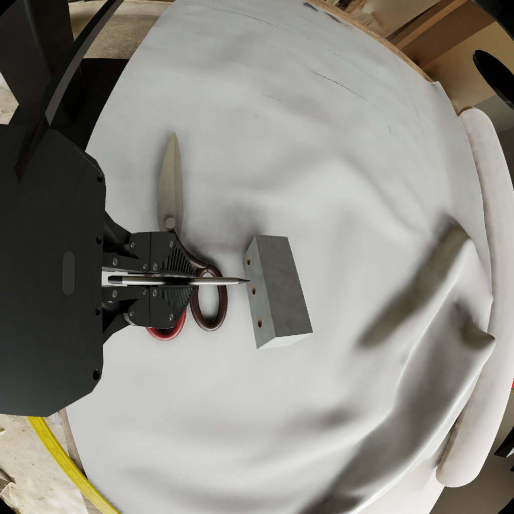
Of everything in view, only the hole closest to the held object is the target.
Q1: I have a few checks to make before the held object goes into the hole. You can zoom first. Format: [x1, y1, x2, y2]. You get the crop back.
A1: [190, 240, 290, 340]
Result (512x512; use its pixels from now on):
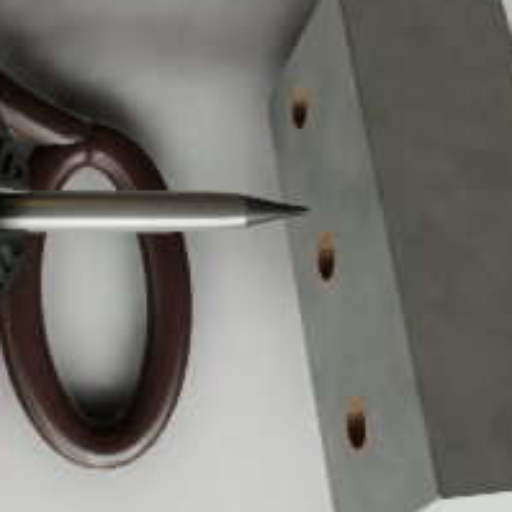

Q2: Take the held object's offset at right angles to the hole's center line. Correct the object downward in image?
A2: Yes

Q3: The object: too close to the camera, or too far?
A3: Too far

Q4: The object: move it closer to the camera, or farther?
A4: Closer

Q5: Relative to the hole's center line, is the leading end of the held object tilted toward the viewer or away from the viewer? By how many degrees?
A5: away, 5°

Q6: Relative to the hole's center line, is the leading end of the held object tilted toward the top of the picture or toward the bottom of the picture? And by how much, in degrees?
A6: up, 1°

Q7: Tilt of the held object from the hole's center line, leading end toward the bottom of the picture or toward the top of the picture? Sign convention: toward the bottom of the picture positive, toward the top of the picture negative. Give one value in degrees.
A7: -1
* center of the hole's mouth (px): (326, 257)
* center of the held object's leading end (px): (308, 210)
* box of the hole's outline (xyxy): [317, 233, 334, 281]
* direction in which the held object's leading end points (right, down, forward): [0.90, 0.03, 0.44]
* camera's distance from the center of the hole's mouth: 23.3 cm
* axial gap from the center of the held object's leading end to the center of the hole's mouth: 1.8 mm
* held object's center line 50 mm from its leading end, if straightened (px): (45, 208)
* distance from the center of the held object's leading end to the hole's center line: 9.8 mm
